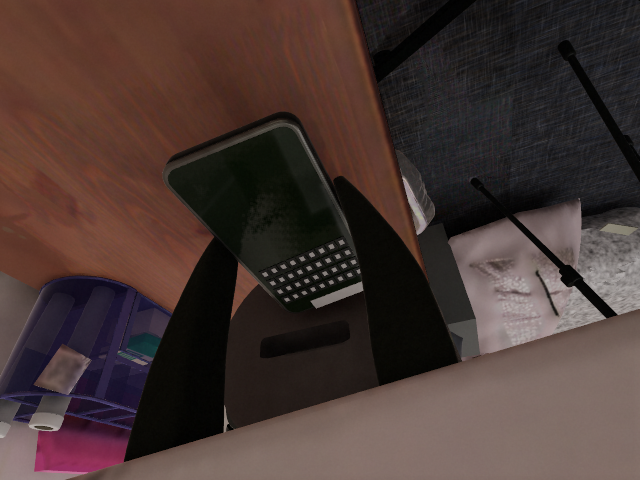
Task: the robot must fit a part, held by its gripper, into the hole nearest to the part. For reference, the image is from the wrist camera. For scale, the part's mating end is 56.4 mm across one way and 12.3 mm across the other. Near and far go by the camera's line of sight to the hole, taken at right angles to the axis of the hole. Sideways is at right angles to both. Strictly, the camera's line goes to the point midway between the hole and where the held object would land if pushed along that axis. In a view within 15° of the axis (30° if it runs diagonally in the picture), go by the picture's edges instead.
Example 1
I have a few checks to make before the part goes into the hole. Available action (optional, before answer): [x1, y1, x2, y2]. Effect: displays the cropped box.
[150, 100, 520, 470]
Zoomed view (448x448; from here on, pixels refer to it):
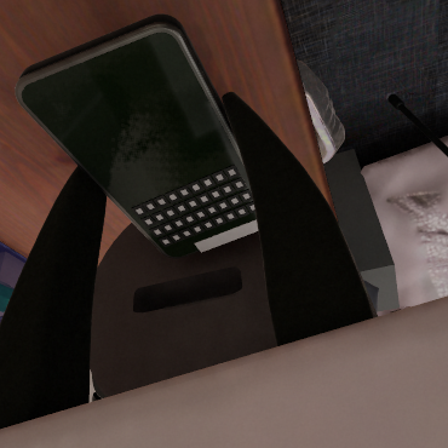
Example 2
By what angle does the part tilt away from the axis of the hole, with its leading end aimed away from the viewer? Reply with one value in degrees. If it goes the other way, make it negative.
-11
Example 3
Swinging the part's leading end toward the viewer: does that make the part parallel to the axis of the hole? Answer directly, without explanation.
No
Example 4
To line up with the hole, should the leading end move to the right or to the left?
Left
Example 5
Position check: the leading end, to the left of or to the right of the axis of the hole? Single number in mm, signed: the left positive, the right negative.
-30.6
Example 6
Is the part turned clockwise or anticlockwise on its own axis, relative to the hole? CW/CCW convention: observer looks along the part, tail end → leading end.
Anticlockwise
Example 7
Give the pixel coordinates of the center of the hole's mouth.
(185, 290)
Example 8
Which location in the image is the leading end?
(224, 235)
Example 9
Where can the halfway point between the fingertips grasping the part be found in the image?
(163, 143)
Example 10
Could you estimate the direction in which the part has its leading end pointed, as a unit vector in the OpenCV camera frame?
[0.46, 0.67, 0.58]
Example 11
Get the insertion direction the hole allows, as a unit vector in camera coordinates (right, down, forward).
[0.38, 0.56, 0.74]
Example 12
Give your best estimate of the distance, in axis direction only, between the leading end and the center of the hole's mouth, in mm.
18.5
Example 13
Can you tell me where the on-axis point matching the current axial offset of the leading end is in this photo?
(168, 275)
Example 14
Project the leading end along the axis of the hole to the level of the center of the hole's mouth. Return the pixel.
(237, 252)
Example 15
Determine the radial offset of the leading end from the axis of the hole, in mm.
31.1
